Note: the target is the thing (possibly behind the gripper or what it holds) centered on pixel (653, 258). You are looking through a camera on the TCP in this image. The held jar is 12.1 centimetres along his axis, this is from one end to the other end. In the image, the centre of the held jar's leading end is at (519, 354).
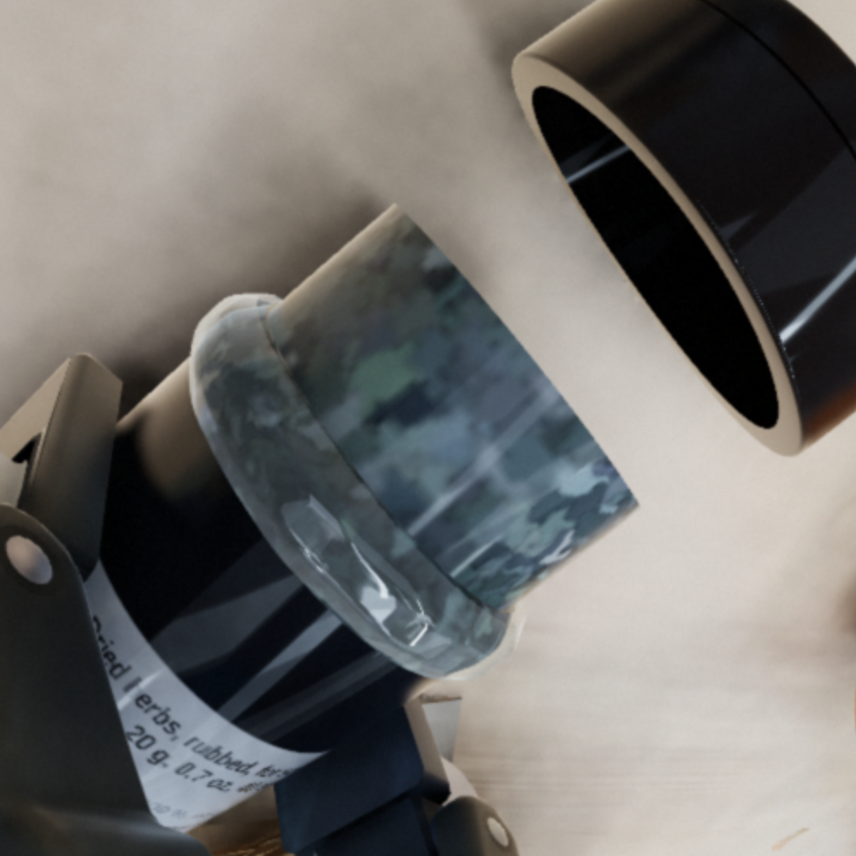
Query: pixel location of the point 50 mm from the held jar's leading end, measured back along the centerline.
(186, 617)

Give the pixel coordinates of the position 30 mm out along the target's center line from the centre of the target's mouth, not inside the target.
(422, 421)

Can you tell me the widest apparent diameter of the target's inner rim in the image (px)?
413 px

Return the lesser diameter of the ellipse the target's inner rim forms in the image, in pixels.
83 px

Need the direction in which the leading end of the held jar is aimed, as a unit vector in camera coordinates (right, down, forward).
[0.75, -0.63, -0.22]

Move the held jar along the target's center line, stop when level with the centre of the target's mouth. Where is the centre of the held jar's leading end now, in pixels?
(650, 261)

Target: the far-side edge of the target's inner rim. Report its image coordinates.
(627, 277)

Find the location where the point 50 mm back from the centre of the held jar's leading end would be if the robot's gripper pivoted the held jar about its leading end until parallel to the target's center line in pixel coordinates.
(175, 586)

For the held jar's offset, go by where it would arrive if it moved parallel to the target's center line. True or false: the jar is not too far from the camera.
False

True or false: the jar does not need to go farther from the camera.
True

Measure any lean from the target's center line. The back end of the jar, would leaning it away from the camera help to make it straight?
Yes

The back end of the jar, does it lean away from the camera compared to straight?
No

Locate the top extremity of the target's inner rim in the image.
(531, 98)

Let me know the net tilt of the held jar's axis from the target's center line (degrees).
5°
